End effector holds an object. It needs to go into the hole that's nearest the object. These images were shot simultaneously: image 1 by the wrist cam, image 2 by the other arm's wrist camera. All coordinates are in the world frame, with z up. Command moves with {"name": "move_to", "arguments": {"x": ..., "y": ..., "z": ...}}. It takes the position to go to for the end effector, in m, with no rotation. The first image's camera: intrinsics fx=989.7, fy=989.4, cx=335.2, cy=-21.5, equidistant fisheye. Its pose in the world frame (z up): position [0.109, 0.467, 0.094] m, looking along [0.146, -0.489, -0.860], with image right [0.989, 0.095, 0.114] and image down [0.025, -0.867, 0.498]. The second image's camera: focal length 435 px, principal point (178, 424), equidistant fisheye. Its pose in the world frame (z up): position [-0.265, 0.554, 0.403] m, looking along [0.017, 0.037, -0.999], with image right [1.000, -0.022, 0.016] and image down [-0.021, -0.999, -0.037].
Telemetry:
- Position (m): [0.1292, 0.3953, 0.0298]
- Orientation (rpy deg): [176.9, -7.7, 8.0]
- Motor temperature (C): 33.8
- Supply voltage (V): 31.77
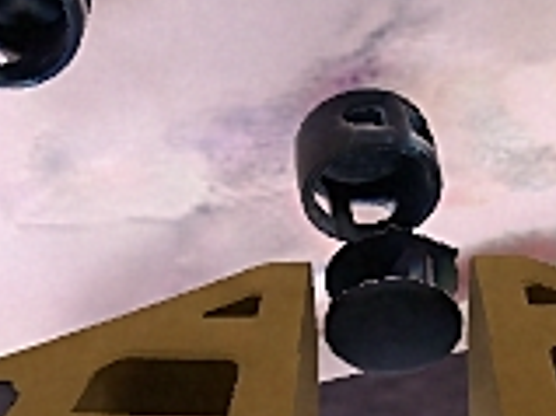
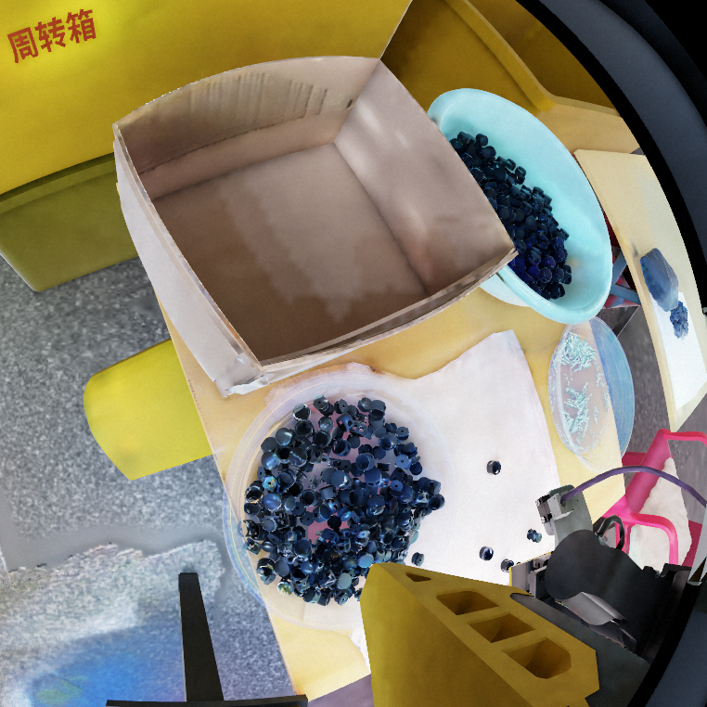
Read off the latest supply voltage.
31.77 V
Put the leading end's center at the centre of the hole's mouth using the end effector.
{"name": "move_to", "arguments": {"x": 0.1300, "y": 0.3921, "z": 0.0145}}
